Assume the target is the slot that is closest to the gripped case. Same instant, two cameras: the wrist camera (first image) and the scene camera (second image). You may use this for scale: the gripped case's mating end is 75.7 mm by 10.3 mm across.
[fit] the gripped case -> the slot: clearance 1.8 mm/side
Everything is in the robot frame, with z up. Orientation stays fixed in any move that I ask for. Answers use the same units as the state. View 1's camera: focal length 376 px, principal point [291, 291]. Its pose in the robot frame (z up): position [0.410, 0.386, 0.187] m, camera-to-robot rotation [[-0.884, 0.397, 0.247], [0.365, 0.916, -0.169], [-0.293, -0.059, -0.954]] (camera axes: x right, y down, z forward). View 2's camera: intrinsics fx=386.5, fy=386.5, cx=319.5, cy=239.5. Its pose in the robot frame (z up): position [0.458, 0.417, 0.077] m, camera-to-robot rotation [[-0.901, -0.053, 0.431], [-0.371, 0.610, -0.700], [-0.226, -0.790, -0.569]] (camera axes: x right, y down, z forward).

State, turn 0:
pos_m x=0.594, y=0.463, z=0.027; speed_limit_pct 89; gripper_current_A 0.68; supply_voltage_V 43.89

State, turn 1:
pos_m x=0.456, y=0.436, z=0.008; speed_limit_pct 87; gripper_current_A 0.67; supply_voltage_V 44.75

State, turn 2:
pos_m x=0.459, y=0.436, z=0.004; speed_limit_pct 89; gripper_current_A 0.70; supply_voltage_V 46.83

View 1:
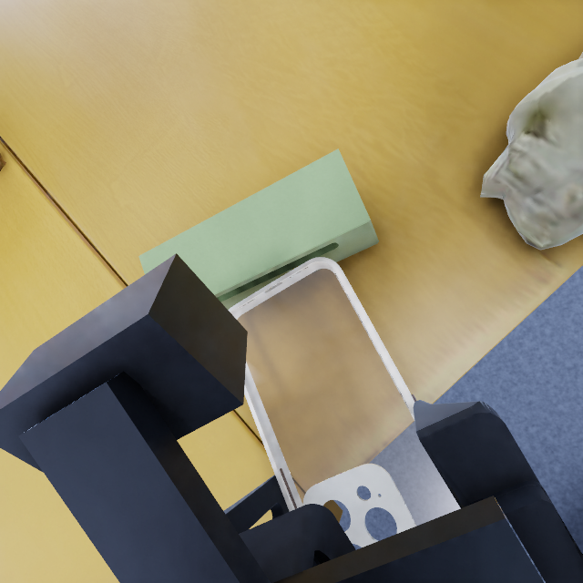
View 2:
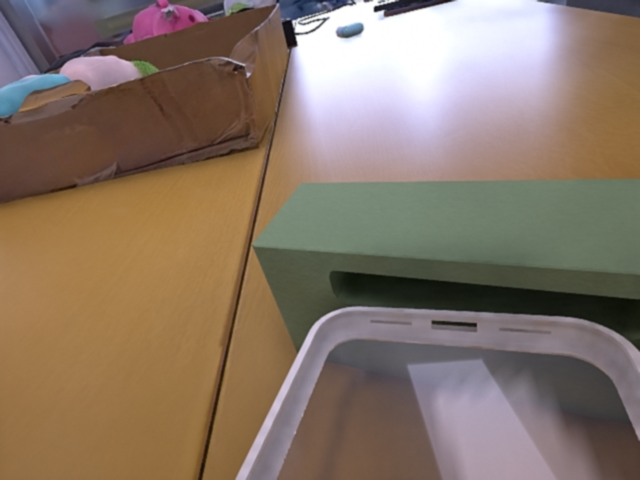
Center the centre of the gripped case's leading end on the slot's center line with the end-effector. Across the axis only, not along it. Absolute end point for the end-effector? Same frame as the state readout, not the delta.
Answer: x=0.456, y=0.436, z=0.008
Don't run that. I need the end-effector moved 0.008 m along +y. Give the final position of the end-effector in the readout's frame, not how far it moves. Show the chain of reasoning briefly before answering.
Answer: Now at x=0.459, y=0.436, z=0.004
Move by x=0.000, y=0.008, z=0.000
x: 0.459 + 0.000 = 0.459
y: 0.436 + 0.008 = 0.444
z: 0.004 + 0.000 = 0.004
=> x=0.459, y=0.444, z=0.004
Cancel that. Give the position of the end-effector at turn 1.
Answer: x=0.456, y=0.436, z=0.008
